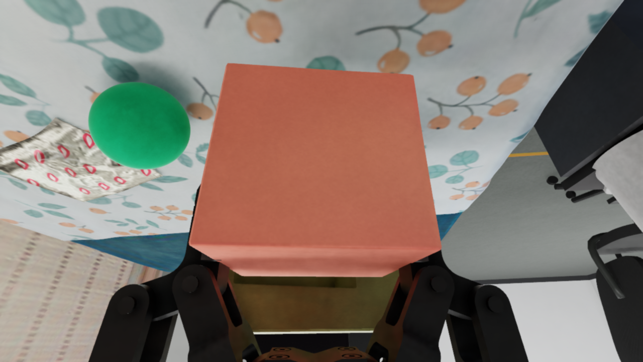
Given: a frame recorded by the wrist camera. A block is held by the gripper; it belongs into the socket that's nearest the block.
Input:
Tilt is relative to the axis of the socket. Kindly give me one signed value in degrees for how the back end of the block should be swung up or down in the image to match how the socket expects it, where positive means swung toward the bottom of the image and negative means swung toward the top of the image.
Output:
-5°
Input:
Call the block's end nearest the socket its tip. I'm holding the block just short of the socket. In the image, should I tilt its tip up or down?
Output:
Down
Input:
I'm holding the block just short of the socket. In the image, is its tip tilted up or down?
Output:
Up
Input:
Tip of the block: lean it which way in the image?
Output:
Left
